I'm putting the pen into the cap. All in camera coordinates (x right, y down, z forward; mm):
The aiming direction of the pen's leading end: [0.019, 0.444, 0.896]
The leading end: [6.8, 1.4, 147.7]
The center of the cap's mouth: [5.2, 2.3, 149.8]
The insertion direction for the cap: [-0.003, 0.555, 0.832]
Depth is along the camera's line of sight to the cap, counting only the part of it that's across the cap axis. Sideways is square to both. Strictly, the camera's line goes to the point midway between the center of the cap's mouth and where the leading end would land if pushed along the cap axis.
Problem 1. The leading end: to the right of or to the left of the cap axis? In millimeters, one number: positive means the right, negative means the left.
1.7
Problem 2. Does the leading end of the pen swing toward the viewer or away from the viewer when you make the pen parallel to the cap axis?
toward
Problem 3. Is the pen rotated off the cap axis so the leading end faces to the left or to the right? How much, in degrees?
right, 1°
